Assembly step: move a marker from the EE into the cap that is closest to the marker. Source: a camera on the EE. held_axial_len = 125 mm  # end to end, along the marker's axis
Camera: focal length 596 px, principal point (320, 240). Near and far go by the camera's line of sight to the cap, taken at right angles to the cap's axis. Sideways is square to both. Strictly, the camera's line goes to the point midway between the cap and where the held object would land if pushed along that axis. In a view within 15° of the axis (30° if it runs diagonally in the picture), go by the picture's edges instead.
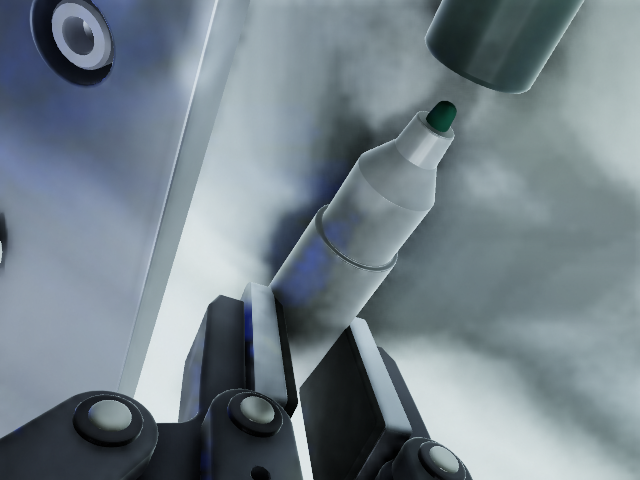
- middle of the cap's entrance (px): (476, 63)
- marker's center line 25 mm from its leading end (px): (371, 216)
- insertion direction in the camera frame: [0.33, -0.73, -0.60]
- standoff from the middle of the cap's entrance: 7 mm
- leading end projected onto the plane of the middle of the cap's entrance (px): (473, 62)
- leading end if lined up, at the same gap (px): (454, 105)
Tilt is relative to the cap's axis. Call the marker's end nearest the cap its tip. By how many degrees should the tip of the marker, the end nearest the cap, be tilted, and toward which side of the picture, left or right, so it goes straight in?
7° to the left
